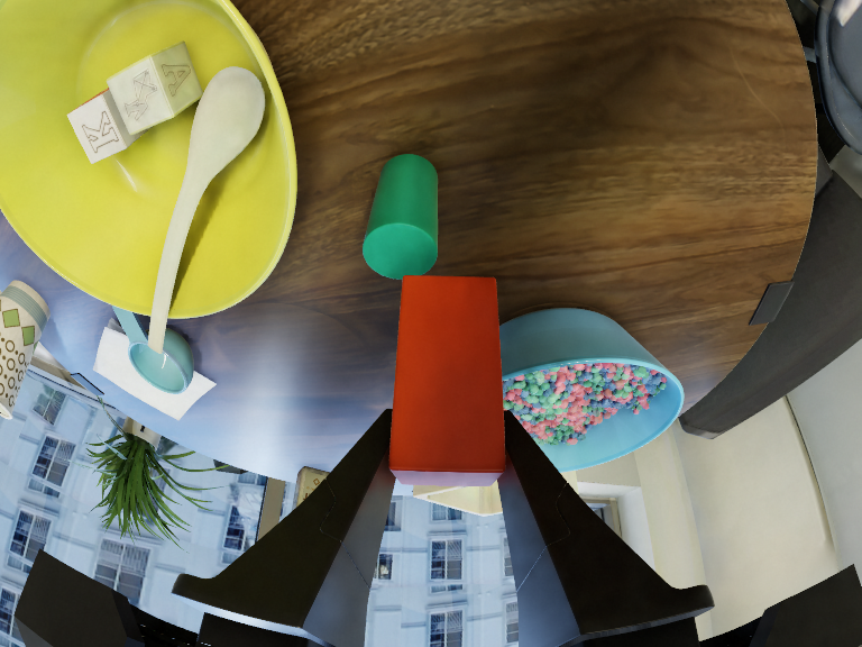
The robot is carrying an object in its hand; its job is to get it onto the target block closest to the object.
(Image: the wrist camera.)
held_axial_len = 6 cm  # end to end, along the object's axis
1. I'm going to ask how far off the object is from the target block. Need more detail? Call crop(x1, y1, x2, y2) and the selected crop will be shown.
crop(250, 160, 720, 630)
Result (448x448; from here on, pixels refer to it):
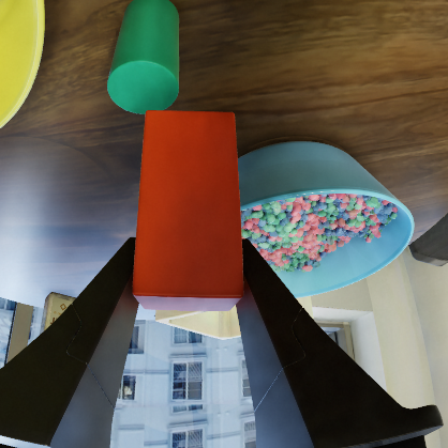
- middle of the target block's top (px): (142, 89)
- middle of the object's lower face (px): (189, 134)
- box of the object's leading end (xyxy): [145, 109, 235, 155]
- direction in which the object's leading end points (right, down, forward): [0.03, -0.87, 0.49]
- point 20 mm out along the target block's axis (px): (137, 125)
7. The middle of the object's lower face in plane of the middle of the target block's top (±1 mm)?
no
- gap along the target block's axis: 22.4 mm
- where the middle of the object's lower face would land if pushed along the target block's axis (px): (189, 93)
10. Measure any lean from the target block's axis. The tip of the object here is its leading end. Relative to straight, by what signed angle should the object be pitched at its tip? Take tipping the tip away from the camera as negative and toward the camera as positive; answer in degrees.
-10°
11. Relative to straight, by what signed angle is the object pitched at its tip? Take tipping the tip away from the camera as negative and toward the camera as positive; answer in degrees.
+10°
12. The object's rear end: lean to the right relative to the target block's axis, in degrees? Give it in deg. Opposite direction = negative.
0
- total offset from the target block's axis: 18.7 mm
